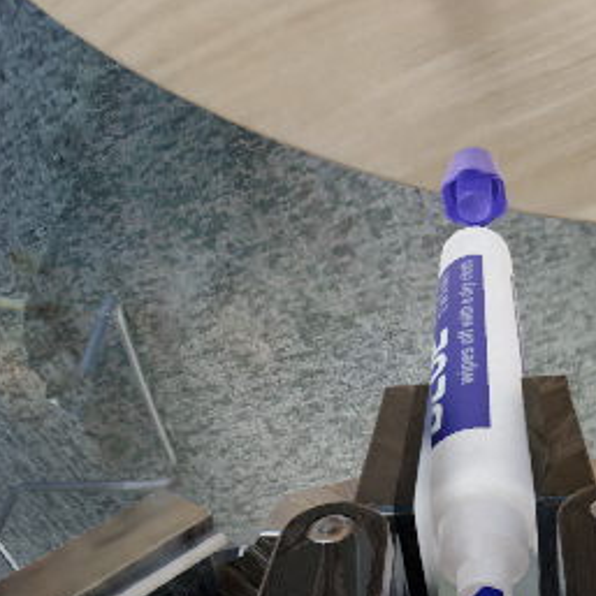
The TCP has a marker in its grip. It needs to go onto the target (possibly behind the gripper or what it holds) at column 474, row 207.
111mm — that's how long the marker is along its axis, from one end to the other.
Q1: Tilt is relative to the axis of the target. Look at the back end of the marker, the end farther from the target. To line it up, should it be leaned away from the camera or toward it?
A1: Away
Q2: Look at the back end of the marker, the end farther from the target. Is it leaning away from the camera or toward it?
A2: Toward it
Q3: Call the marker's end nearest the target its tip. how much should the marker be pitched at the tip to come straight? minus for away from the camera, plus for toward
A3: +5°
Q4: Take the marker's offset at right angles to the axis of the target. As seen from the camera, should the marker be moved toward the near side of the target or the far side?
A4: near
